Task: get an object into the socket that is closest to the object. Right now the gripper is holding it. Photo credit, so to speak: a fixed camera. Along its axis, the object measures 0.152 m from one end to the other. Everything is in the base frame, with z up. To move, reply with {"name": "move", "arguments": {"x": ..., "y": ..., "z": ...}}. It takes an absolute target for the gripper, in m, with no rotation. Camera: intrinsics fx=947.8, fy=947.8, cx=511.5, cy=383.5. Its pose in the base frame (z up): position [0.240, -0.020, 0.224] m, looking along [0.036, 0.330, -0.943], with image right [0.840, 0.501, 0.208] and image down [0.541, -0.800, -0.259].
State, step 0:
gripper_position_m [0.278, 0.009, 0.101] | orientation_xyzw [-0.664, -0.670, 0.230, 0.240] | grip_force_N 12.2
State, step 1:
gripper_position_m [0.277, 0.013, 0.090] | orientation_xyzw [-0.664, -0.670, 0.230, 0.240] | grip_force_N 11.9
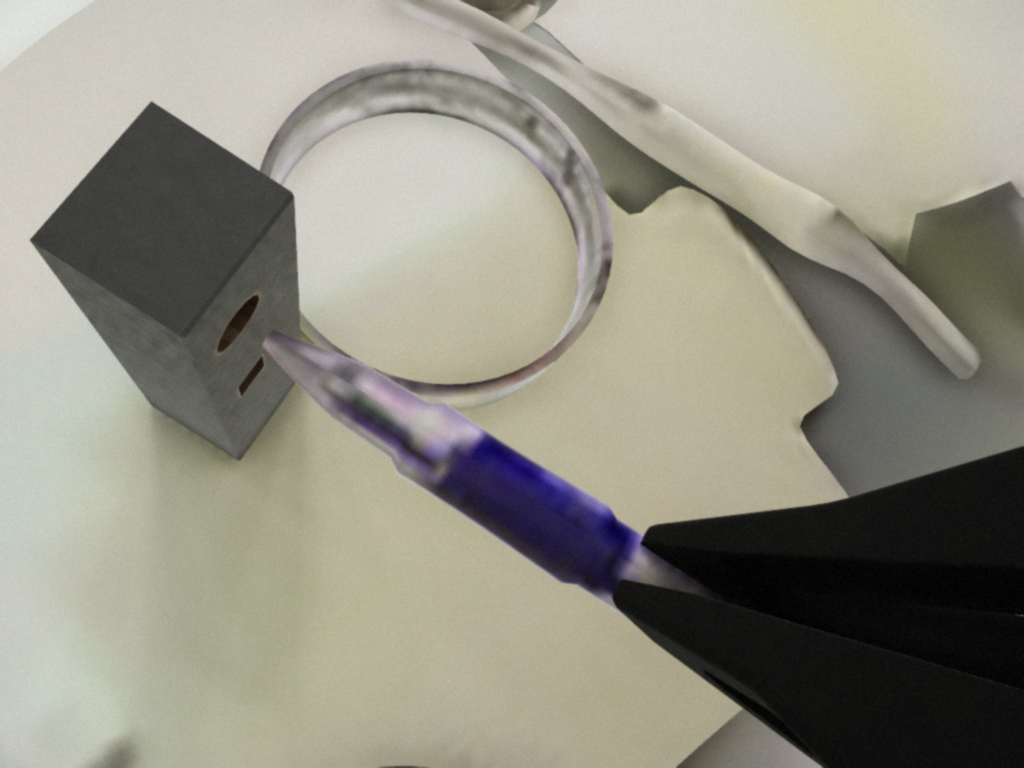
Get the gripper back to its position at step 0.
{"name": "move", "arguments": {"x": 0.278, "y": 0.009, "z": 0.101}}
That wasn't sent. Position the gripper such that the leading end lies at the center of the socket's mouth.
{"name": "move", "arguments": {"x": 0.272, "y": 0.013, "z": 0.087}}
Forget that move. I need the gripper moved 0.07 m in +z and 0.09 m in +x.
{"name": "move", "arguments": {"x": 0.367, "y": 0.013, "z": 0.160}}
